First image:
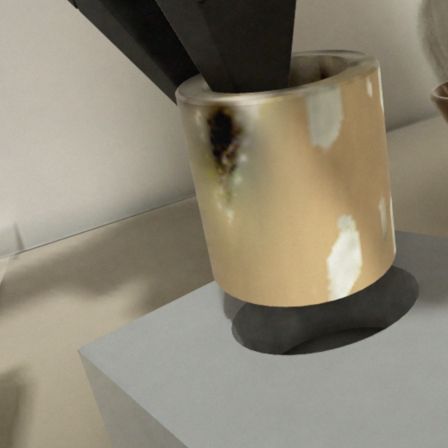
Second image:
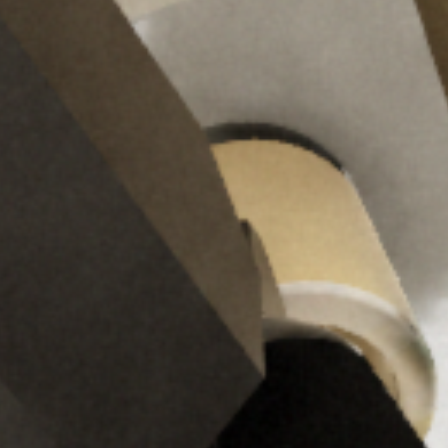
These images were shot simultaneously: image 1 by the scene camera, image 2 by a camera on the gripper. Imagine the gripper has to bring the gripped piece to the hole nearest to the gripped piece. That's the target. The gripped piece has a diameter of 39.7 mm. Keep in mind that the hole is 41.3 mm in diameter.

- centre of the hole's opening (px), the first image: (323, 303)
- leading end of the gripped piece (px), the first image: (302, 253)
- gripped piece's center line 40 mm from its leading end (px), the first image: (276, 74)
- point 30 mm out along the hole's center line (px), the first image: (288, 172)
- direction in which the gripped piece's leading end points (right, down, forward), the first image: [0.15, 0.92, 0.35]
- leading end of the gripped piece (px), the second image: (243, 252)
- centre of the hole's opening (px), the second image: (241, 242)
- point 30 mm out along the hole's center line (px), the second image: (263, 318)
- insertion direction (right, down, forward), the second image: [-0.11, -0.25, 0.96]
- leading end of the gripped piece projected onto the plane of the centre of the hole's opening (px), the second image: (236, 226)
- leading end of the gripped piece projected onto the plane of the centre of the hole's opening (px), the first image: (315, 300)
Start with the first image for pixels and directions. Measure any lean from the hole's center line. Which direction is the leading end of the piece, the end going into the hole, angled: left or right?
left
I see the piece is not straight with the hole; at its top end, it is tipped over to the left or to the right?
It is tipped to the right.
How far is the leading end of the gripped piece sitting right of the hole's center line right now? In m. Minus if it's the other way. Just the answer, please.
-0.0015
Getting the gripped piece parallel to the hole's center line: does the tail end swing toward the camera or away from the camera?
away
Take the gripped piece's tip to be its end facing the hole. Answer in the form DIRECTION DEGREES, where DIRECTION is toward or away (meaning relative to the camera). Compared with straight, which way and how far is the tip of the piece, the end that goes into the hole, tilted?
away 9.3
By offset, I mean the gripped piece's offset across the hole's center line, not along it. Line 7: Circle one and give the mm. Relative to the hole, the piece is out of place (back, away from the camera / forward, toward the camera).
Back, away from the camera, 2.5 mm
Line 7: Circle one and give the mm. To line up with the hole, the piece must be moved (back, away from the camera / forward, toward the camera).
Forward, toward the camera, 2.5 mm
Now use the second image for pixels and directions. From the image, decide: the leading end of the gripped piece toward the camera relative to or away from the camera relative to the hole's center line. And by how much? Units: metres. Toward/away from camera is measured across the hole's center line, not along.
toward, 0.0029 m
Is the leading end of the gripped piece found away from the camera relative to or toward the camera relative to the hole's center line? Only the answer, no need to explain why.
toward
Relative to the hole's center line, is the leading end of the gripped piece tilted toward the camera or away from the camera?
toward
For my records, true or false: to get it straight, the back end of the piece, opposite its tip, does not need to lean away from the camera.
True
